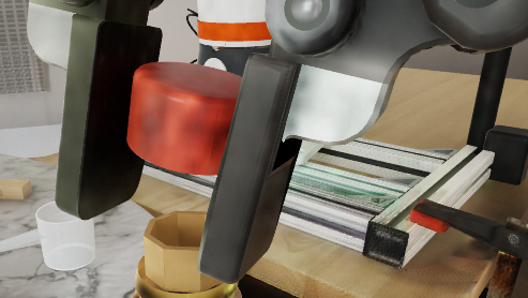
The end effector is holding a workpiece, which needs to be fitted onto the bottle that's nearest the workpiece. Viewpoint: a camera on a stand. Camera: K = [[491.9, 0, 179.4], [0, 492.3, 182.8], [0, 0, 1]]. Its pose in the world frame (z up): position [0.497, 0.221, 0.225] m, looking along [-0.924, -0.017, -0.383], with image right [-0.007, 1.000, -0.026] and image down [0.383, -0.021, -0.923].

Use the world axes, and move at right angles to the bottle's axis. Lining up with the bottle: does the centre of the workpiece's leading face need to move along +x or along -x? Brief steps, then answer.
Move right ≈ -0.6 mm, along [0.00, 1.00, 0.00]
Move to the far side ≈ 5.0 mm, along [-1.00, 0.00, 0.00]
x: -0.6 × 0.0 + 5.0 × -1.0 = -5.0 mm
So: -x

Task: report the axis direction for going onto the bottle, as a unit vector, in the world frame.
[0.00, 0.00, -1.00]

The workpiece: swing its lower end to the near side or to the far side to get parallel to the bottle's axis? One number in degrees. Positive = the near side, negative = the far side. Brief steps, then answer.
If it were straight, the workpiece would be seen about 72° from end-on
It's seen about 68° from end-on
Its top leans 72 - 68 = 4° to the near side, so its lower end points to the far side
So: 4

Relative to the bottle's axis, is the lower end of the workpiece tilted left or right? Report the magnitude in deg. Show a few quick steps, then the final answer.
Lower end at (188, 147)
10 mm back along its center line: (197, 98)
If it were straight, that would be at (187, 96)
The difference has a component of 10.2 px right
At about 5.31 px/mm, that's 10.2 / 5.31 = 1.9 mm
Its top leans asin(1.9 / 10) = 11° that way, so its lower end points left
So: Left, 11 degrees

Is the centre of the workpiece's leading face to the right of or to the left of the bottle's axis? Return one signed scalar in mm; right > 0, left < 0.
0.6

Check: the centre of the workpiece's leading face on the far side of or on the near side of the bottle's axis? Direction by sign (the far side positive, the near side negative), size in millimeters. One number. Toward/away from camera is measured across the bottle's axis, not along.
-5.0

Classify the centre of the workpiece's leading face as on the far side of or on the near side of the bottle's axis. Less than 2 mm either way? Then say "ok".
Near side

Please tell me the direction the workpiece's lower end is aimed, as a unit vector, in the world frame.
[-0.07, -0.19, -0.98]

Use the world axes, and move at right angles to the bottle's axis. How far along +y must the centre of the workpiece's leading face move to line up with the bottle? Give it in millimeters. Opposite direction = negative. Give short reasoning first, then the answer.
Move right ≈ -0.6 mm, along [0.00, 1.00, 0.00]
Move to the far side ≈ 5.0 mm, along [-1.00, 0.00, 0.00]
y: -0.6 × 1.0 + 5.0 × 0.0 = -0.6 mm
So: -0.6

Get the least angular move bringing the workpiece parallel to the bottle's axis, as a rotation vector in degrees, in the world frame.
[11, -4, 0]
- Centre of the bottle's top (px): (186, 229)
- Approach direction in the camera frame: [0.03, 0.92, 0.38]
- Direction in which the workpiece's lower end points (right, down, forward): [-0.17, 0.88, 0.44]
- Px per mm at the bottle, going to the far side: 2.1
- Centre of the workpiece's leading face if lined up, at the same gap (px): (184, 139)
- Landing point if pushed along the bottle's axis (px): (189, 240)
